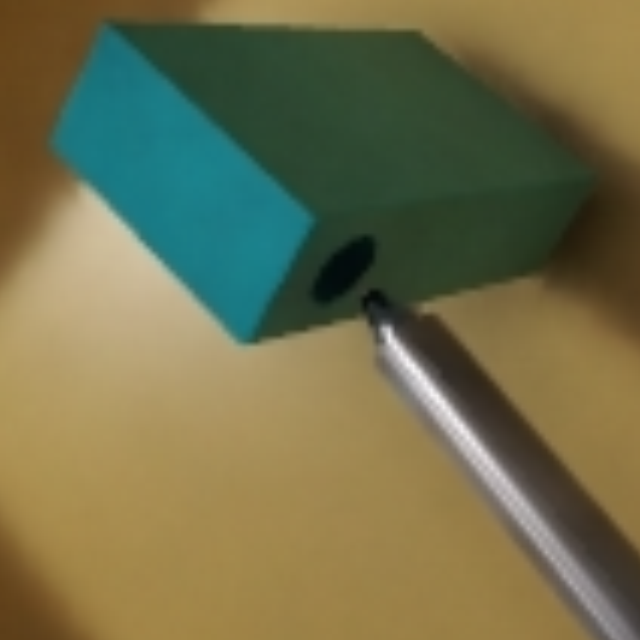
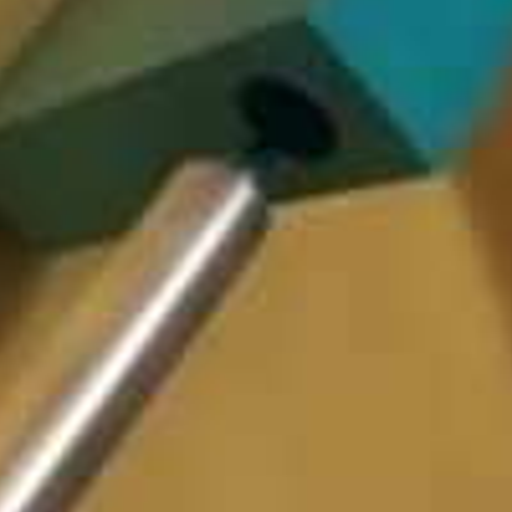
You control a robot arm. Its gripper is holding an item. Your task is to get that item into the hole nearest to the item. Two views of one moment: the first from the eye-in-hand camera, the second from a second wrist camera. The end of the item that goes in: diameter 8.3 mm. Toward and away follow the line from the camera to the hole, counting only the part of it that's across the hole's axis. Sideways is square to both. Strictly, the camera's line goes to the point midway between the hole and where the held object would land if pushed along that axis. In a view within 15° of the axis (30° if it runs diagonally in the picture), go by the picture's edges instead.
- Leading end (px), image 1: [367, 292]
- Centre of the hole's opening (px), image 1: [344, 270]
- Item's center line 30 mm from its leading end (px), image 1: [554, 519]
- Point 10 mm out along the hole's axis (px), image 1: [409, 333]
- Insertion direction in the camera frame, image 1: [-0.67, -0.56, 0.49]
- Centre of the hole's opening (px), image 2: [286, 120]
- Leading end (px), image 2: [263, 147]
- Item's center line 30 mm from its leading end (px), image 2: [74, 405]
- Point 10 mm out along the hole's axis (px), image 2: [228, 203]
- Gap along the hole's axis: 3 mm
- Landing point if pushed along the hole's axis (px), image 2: [282, 119]
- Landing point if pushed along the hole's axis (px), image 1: [345, 271]
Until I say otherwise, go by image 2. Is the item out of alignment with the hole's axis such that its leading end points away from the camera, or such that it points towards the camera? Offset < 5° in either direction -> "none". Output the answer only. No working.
Away
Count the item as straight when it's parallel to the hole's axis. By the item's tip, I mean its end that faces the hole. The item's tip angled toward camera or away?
away
